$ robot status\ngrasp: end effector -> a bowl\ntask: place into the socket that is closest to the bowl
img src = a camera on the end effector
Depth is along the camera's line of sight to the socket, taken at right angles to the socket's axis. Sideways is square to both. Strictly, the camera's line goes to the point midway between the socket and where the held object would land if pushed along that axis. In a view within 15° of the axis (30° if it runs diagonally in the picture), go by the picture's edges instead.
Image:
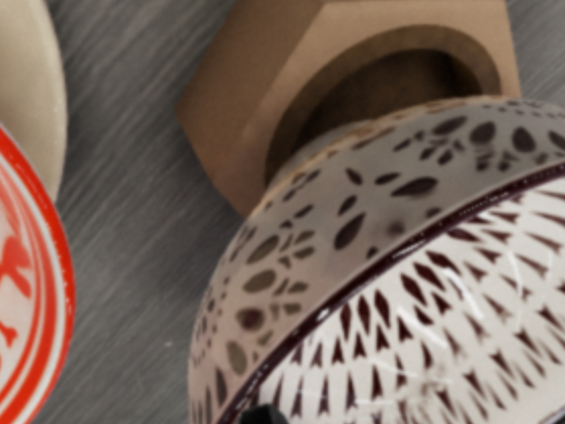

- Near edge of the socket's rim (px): (343,78)
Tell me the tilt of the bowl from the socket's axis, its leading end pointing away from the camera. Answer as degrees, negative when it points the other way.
1
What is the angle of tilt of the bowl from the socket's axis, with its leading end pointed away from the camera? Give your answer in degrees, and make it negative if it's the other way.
1
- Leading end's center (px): (345,198)
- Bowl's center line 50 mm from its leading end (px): (453,352)
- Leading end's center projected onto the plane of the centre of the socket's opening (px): (342,194)
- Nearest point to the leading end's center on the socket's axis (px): (395,150)
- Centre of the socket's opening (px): (392,146)
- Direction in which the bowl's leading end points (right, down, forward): [-0.40, -0.76, 0.52]
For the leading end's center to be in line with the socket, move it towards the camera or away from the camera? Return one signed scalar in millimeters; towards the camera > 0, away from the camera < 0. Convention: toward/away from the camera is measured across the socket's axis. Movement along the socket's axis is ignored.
2.7
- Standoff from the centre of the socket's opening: 1.6 mm
